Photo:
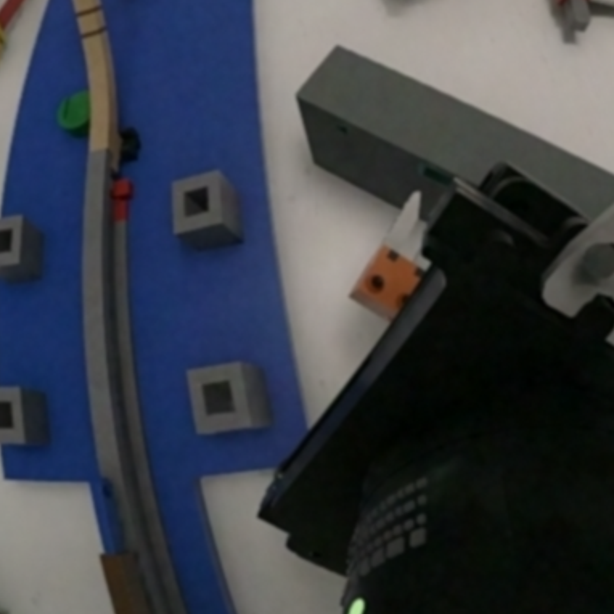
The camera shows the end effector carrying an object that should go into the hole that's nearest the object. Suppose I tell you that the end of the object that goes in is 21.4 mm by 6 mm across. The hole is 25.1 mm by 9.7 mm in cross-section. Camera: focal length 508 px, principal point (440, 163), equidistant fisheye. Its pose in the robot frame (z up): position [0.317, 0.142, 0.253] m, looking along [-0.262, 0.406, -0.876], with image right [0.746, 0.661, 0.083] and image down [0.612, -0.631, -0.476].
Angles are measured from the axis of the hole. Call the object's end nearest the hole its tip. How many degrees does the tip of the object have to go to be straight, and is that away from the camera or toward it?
6°, toward the camera

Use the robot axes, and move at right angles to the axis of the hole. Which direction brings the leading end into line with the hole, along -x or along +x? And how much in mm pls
0 mm

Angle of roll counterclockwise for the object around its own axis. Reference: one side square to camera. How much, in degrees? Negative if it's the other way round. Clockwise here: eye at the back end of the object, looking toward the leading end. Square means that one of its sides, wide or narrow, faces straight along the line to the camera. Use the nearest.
-8

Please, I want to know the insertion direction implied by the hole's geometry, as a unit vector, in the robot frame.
[-0.25, 0.97, 0.00]

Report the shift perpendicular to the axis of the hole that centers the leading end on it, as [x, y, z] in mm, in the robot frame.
[0.1, 0.0, 0.5]

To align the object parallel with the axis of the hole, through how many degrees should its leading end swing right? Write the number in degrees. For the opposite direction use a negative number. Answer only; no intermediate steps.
0

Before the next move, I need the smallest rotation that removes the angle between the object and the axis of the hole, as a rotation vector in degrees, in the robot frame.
[5, 1, -1]

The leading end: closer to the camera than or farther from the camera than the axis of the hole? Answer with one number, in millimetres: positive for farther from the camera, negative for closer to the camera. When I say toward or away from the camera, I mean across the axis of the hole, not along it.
1

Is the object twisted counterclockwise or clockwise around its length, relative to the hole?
clockwise

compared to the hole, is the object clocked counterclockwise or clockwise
clockwise
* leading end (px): (434, 205)
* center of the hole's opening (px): (448, 182)
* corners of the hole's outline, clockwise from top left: (423, 164), (475, 190), (472, 199), (421, 174)
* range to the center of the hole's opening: 22.0 cm
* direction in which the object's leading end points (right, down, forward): [0.43, -0.72, 0.54]

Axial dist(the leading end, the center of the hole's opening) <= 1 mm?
no
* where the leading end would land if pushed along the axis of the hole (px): (447, 182)
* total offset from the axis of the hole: 1 mm
